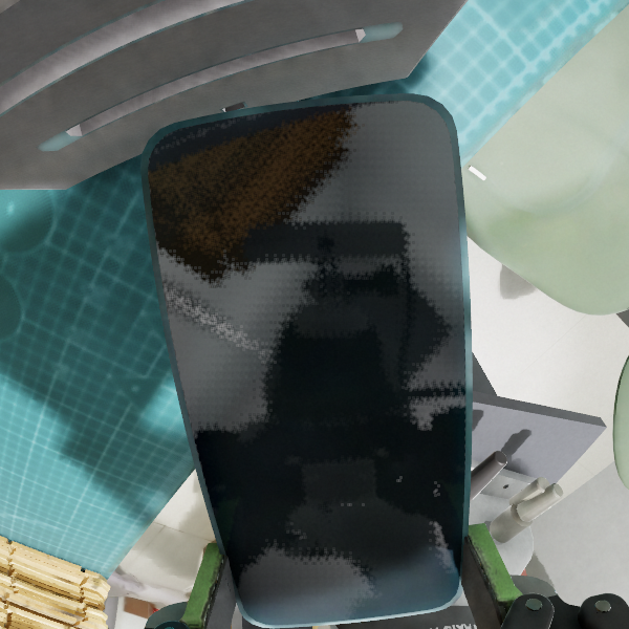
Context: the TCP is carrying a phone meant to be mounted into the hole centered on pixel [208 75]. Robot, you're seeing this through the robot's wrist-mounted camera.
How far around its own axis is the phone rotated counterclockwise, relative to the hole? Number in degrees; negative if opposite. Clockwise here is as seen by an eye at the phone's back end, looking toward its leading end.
0
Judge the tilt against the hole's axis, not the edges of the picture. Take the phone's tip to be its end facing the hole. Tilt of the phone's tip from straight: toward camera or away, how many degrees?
Away, 3°
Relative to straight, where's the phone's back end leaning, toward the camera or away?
It's leaning toward the camera.
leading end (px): (292, 102)
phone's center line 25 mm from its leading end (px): (302, 194)
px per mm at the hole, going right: 3.9
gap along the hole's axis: 15 mm
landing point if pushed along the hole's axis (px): (278, 54)
